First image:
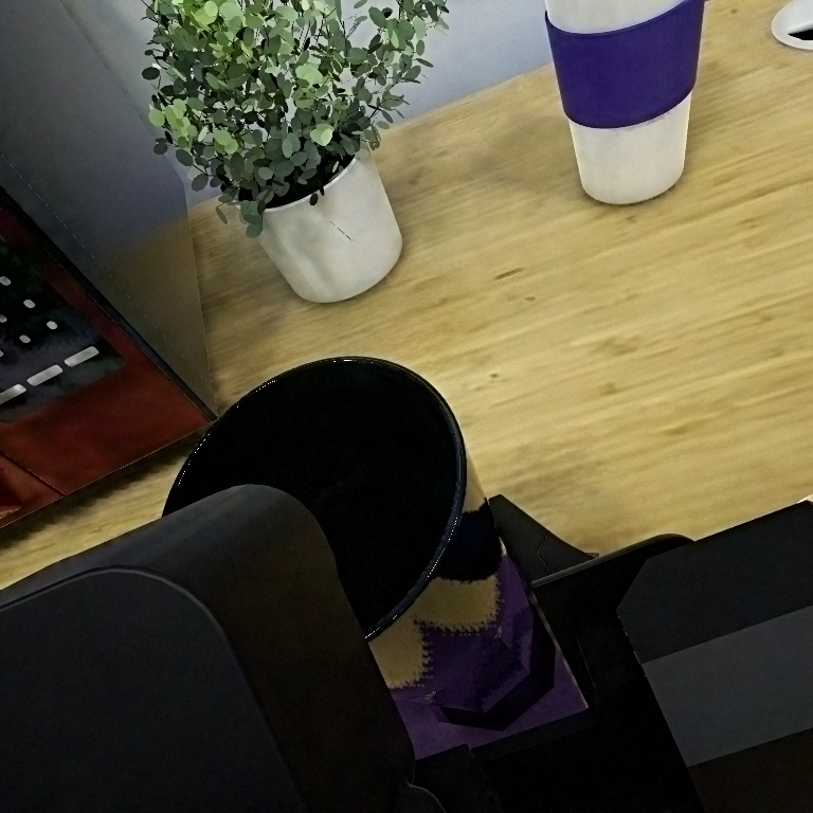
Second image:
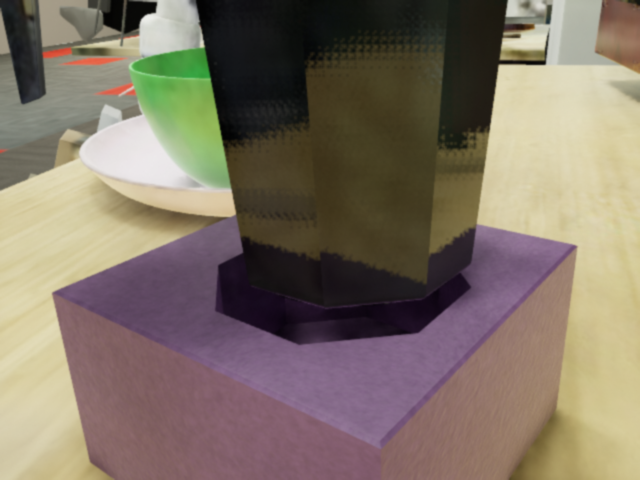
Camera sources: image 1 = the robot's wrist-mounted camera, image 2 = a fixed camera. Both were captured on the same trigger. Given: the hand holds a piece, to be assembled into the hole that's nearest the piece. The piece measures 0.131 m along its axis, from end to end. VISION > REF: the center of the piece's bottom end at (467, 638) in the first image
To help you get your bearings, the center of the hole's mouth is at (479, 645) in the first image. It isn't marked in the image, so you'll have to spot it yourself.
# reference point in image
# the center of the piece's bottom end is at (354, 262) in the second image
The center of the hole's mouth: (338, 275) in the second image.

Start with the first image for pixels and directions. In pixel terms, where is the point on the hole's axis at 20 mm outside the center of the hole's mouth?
(467, 629)

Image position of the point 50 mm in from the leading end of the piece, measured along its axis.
(423, 599)

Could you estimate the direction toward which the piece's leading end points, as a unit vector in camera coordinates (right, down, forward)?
[0.36, 0.53, 0.77]

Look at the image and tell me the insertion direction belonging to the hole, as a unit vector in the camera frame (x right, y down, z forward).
[0.31, 0.57, 0.76]

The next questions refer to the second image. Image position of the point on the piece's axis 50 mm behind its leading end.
(347, 41)

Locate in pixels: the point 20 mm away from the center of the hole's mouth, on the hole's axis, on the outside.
(335, 194)

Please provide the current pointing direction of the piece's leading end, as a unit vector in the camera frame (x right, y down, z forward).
[0.05, 0.94, 0.33]

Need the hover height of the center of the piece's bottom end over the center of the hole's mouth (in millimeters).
2.1 mm

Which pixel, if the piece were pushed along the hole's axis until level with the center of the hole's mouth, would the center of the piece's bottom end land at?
(354, 270)

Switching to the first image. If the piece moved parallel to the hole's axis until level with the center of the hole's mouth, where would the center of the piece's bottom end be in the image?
(468, 640)

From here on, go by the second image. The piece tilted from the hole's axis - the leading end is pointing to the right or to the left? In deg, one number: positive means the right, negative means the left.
1

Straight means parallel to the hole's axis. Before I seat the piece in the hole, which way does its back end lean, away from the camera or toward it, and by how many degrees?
Away from the camera, by 3 degrees.

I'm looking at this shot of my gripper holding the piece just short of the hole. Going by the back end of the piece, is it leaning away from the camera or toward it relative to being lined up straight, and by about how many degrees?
Away from the camera, 3°

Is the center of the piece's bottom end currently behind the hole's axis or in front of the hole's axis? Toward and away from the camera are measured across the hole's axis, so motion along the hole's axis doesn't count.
Behind

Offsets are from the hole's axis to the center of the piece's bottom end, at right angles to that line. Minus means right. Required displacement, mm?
3.9 mm

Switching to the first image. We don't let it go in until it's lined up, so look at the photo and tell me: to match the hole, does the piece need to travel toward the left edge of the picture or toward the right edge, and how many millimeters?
Toward the right edge, 4.1 mm

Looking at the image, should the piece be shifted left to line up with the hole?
No
